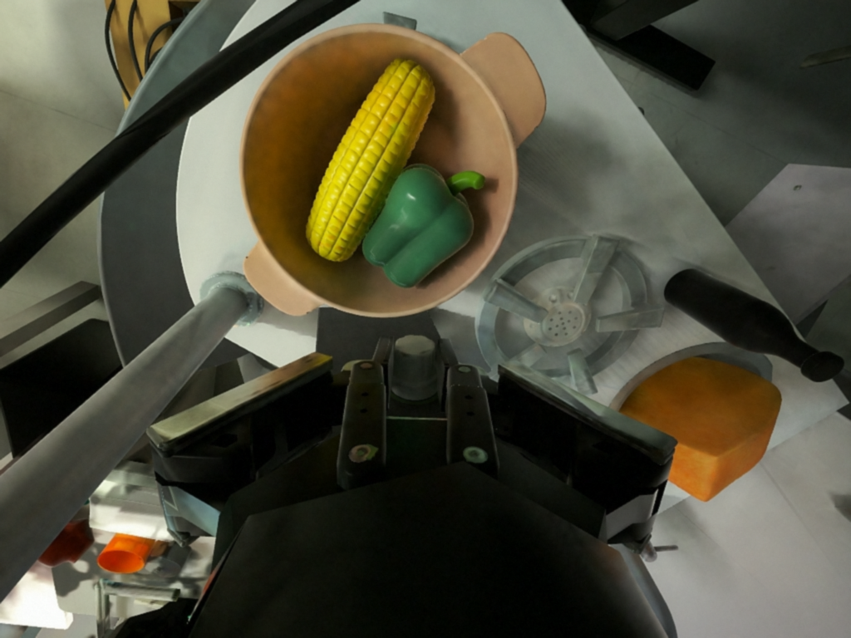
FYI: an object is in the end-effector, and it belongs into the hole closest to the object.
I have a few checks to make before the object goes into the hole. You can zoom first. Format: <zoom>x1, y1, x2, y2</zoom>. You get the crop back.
<zoom>360, 320, 480, 440</zoom>
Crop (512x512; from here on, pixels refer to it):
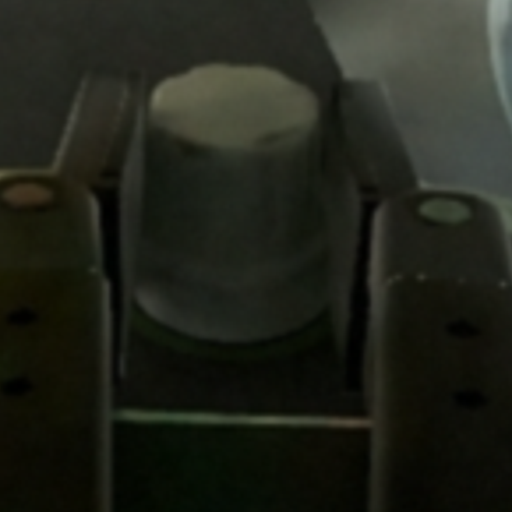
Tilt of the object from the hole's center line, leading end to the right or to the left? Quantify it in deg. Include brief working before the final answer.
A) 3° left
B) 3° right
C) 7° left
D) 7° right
Leading end at [231, 276]
20 mm back along its center line: [232, 134]
If it were straight, that would be at [242, 136]
The difference has a component of 10.0 px to the left
At about 8.85 px/mm, that's 10.0 / 8.85 = 1.1 mm
Its back end leans asin(1.1 / 20) = 3° that way, so its leading end points to the right
Answer: B
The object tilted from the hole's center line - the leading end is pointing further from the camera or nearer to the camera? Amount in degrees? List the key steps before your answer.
If it were straight, the object would be seen about 51° from end-on
It's seen about 52° from end-on
Its back end leans 52 - 51 = 1° further from the camera, so its leading end points nearer to the camera
Answer: 1° nearer
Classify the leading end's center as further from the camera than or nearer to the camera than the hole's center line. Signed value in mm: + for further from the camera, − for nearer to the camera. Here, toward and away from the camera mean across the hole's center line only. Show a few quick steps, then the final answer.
Leading end at [231, 276], hole at [230, 267]
Gap along the axis ≈ 2.4 mm
Pushed straight in, it lands at [230, 292]
Its miss has a component of 24.4 px nearer to the camera
Scale that way ≈ 5.28 px/mm
Offset = 24.4 / 5.28 = 4.6 mm
Answer: -4.6
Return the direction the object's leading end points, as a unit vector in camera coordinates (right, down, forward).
[-0.02, 0.89, 0.46]
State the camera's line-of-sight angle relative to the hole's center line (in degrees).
51
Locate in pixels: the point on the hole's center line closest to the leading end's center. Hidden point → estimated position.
[231, 252]
